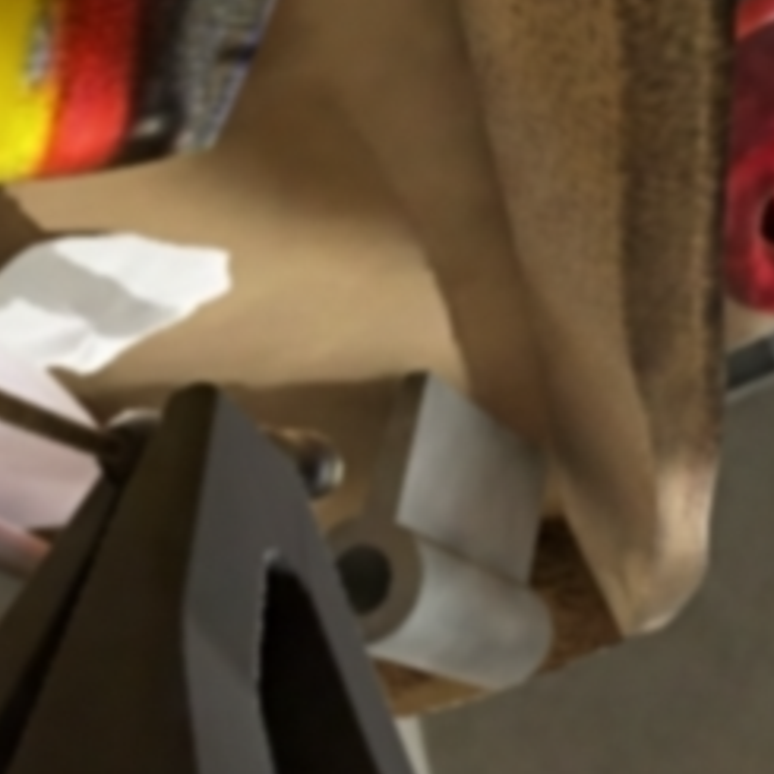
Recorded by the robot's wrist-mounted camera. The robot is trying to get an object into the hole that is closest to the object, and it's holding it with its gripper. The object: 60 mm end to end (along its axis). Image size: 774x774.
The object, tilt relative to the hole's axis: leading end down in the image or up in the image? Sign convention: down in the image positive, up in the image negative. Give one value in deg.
-8
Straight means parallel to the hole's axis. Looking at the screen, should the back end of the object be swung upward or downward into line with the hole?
upward
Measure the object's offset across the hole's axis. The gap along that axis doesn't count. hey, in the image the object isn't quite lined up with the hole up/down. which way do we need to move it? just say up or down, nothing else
down
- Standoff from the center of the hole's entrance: 23.4 mm
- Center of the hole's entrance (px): x=360, y=580
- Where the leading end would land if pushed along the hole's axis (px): x=413, y=518
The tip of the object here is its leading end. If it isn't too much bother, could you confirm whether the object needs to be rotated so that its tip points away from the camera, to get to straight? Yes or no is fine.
No
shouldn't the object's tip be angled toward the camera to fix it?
yes
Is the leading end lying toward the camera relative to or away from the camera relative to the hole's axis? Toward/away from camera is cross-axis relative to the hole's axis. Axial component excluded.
Toward
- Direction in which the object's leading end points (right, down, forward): [0.49, 0.27, 0.83]
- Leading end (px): x=312, y=467
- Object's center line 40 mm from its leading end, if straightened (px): x=59, y=334
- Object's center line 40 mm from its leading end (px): x=77, y=428
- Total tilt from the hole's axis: 11 degrees
